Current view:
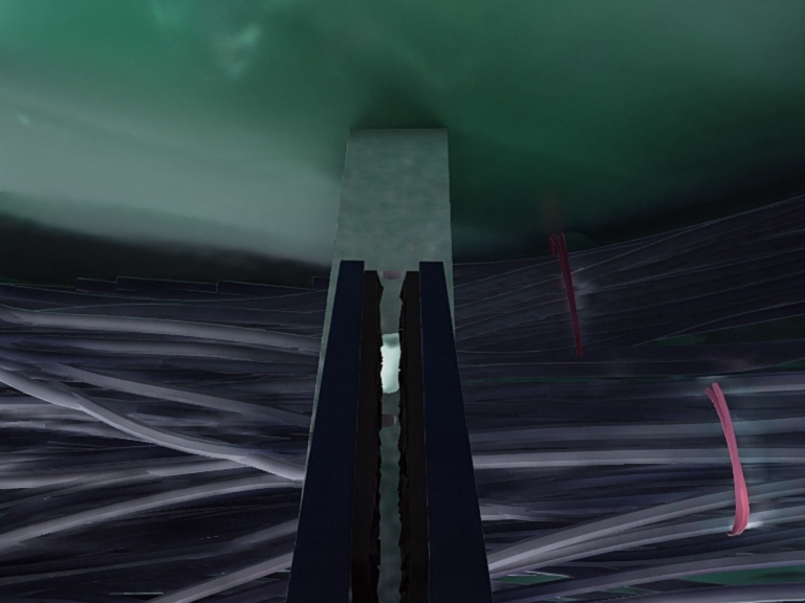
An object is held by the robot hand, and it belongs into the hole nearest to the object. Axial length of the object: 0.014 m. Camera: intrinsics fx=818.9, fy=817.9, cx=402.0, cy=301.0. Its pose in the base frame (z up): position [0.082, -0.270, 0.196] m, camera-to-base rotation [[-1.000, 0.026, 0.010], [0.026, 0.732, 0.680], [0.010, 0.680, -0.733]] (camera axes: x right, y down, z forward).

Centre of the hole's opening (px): [384, 420]
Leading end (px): [388, 393]
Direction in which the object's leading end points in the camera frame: [-0.04, 0.73, 0.68]
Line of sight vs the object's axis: 41 degrees
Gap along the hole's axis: 0.8 cm
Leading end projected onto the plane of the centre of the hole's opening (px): [390, 421]
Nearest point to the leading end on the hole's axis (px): [382, 392]

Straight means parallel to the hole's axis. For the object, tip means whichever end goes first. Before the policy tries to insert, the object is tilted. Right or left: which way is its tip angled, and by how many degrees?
Left, 4 degrees

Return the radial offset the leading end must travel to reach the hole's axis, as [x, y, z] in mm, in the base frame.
[1.1, 0.0, -0.2]

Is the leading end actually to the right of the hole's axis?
Yes

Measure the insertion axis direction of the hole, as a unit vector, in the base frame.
[0.00, 1.00, 0.00]

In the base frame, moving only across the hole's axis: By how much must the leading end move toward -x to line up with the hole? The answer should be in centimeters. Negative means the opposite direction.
-0.1

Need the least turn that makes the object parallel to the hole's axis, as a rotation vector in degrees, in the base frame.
[0, 0, 4]
